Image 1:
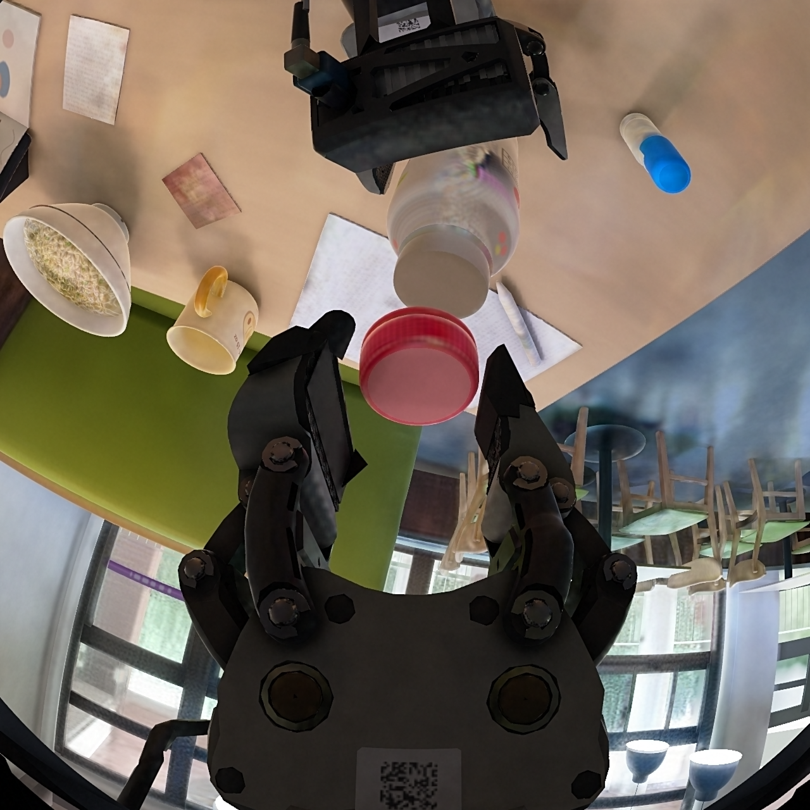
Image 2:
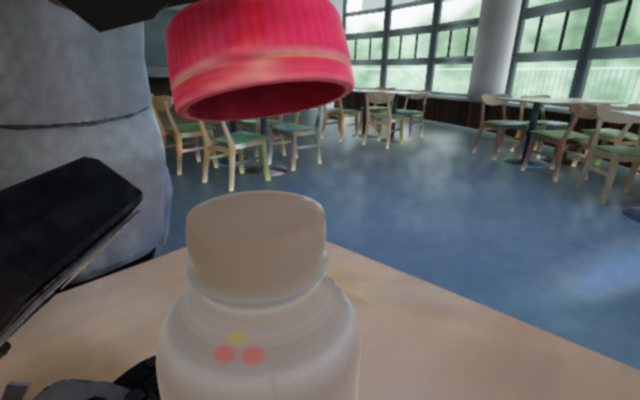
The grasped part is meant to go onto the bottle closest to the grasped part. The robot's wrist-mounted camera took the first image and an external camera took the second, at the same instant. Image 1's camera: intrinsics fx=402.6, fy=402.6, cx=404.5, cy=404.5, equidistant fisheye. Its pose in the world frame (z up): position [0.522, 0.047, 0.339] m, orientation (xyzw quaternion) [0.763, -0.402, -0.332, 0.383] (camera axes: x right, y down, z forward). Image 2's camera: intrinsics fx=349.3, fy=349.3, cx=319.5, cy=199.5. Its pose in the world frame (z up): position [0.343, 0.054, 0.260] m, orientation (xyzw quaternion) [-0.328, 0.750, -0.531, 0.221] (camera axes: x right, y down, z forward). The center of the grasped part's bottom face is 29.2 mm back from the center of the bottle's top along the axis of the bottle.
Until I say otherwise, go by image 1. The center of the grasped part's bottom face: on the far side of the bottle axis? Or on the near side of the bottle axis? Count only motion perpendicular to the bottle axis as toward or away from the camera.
Far side

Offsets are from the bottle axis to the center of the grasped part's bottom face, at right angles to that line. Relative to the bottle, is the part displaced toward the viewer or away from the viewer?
Away from the viewer

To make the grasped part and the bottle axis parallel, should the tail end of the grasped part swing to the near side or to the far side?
Far side

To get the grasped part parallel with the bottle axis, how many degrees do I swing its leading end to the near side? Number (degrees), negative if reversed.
15

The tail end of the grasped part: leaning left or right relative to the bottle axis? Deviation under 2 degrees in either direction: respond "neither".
Right
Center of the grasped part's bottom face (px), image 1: [419, 354]
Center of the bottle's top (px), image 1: [439, 288]
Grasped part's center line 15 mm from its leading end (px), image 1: [419, 383]
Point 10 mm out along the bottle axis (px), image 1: [435, 306]
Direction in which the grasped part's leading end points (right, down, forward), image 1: [0.02, -0.72, 0.69]
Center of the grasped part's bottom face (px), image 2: [268, 103]
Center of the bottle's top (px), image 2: [257, 211]
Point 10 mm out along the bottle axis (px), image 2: [255, 176]
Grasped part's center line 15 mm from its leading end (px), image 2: [257, 38]
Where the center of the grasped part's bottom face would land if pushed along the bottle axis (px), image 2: [272, 217]
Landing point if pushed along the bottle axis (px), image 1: [431, 298]

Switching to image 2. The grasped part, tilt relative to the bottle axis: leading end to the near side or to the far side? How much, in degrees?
Near side, 15 degrees

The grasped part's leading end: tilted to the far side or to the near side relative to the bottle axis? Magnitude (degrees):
Near side, 15 degrees

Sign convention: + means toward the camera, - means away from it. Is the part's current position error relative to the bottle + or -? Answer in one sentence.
The error is +.

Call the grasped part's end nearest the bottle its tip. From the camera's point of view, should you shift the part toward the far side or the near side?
The far side
